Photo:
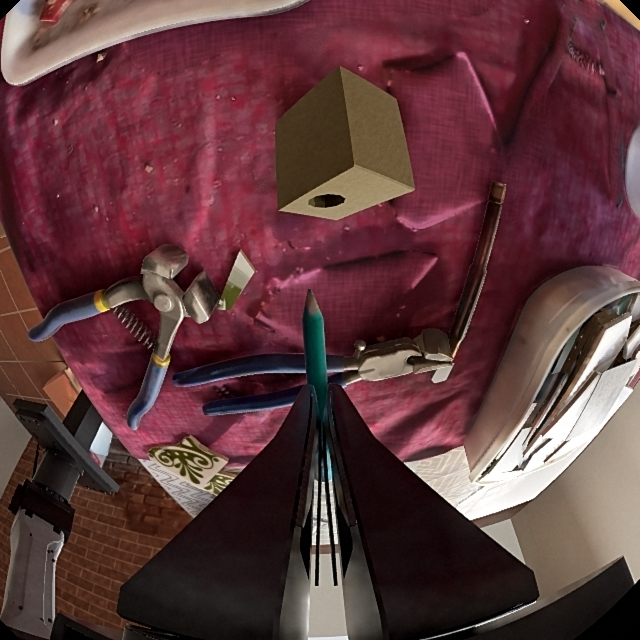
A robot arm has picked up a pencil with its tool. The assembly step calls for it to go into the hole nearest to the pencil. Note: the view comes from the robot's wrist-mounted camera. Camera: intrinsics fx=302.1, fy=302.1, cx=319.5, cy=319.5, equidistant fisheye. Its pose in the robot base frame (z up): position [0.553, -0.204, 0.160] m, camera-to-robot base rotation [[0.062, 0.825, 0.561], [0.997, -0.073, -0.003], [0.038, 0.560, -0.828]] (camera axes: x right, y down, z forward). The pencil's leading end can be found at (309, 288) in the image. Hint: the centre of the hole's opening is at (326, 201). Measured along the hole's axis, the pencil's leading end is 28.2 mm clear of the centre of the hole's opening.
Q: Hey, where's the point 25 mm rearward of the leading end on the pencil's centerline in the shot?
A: (314, 366)
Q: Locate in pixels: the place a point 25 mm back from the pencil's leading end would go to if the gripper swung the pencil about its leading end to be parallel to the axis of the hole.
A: (315, 367)
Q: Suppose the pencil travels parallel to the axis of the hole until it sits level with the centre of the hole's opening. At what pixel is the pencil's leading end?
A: (303, 204)
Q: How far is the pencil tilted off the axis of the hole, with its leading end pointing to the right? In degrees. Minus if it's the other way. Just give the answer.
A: 0
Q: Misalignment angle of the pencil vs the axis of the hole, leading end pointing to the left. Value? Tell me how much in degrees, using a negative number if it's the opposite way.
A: 0
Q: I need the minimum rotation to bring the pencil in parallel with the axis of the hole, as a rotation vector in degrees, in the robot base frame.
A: [0, -3, 0]
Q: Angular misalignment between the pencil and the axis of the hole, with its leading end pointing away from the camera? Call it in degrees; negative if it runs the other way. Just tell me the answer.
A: -3
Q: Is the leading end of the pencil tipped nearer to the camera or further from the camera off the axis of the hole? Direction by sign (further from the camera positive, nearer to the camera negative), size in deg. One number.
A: -3
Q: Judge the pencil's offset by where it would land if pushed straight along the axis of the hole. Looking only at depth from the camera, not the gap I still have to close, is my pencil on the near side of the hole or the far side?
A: It's on the far side.
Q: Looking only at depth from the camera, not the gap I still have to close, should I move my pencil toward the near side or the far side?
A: Toward the near side.
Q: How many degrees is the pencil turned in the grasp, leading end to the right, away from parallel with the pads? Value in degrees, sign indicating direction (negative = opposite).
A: -2
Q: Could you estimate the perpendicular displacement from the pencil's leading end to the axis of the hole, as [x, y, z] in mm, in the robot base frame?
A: [-1.0, 7.5, 1.6]
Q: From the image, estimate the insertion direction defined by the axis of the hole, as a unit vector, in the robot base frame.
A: [-0.84, 0.00, -0.55]
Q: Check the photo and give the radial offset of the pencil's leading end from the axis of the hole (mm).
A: 7.8
